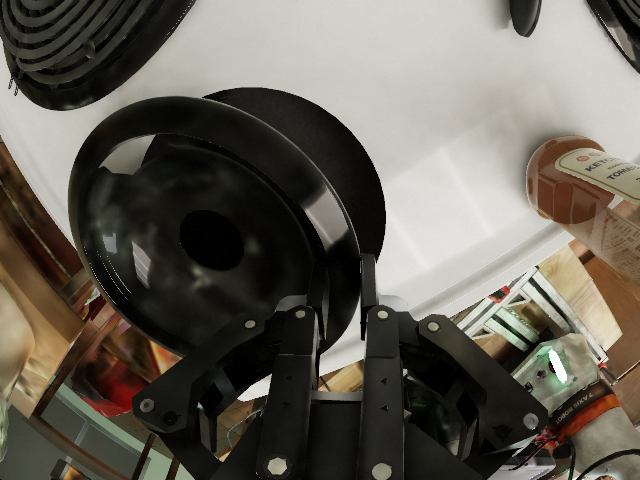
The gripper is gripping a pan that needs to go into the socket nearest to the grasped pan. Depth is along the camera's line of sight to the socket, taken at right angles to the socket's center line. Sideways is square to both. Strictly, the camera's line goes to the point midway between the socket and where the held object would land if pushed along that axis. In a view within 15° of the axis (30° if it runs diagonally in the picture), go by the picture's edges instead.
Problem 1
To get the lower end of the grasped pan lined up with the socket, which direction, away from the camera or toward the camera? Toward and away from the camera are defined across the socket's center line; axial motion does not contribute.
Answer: Toward

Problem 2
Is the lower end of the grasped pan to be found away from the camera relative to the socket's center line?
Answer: Yes

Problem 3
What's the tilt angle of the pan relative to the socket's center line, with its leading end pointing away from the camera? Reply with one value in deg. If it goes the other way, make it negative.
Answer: -5.3

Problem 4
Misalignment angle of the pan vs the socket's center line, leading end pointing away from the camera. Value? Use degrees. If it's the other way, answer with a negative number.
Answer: -5.3
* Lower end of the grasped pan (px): (211, 240)
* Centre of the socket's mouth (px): (250, 225)
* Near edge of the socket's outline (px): (337, 117)
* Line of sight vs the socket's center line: 29.6 deg
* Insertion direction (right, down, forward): [0.06, -0.46, 0.89]
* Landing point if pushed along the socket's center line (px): (217, 233)
